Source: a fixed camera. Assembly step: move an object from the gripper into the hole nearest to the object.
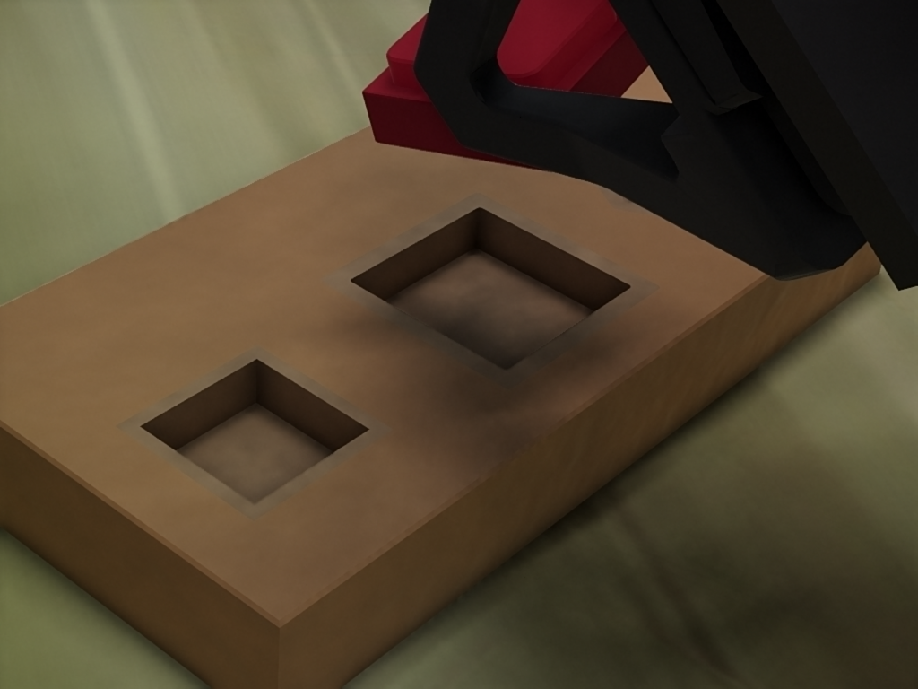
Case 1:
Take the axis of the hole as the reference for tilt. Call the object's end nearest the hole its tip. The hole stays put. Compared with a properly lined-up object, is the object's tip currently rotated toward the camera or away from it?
The tip is rotated 3° away from the camera.
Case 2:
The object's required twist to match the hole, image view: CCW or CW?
CW
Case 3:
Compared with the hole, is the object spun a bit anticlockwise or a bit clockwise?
anticlockwise
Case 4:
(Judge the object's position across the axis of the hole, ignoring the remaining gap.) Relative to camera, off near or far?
Near
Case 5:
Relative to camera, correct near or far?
Far
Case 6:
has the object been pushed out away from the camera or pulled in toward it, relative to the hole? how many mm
pulled in toward the camera, 3 mm
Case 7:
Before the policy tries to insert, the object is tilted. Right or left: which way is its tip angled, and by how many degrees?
Right, 16 degrees
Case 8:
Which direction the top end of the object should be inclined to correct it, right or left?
It should be inclined to the right.
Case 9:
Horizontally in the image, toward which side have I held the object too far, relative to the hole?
The right.
